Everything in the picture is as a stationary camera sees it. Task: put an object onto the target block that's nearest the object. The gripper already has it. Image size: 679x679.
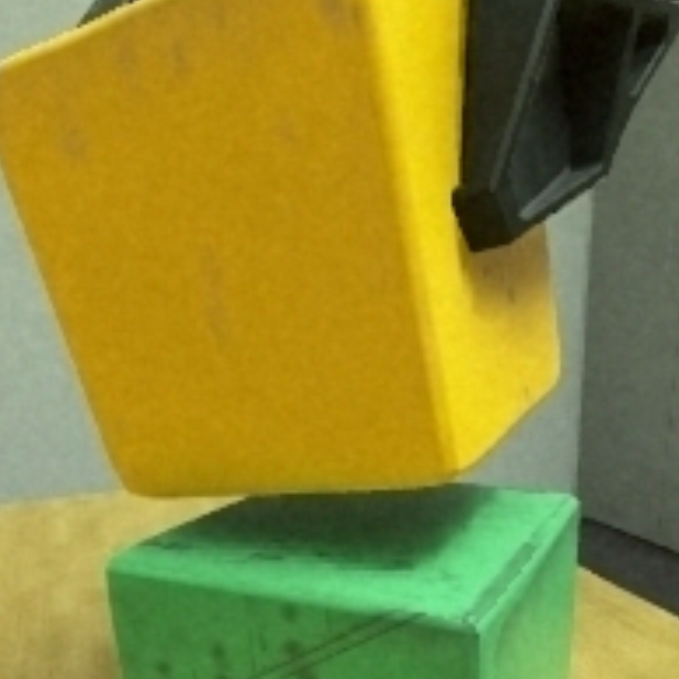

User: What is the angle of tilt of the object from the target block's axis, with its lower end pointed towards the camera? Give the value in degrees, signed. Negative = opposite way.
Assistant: -2
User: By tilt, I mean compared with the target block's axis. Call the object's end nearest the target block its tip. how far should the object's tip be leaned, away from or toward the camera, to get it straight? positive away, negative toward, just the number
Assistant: -2°
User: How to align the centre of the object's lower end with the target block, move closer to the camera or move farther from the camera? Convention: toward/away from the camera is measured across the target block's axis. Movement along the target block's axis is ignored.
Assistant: Closer
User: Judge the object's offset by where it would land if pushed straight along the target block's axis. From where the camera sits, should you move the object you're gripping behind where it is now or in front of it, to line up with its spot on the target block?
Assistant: In front
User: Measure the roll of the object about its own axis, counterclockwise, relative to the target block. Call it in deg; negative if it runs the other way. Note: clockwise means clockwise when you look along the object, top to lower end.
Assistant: -1
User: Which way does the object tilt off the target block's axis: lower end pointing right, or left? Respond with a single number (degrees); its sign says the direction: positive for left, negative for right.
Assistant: -10
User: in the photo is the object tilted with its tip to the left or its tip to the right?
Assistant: right
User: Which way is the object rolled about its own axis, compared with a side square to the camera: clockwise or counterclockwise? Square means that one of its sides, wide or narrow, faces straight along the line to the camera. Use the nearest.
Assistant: Clockwise
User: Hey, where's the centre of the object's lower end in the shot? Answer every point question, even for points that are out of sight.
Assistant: (364, 438)
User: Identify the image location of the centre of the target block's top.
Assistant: (370, 519)
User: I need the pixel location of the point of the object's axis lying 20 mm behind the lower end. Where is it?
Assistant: (325, 262)
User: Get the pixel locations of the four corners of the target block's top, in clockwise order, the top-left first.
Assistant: (90, 556), (310, 466), (583, 491), (485, 621)
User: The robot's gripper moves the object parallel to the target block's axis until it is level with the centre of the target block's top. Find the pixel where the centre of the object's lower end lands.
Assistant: (367, 498)
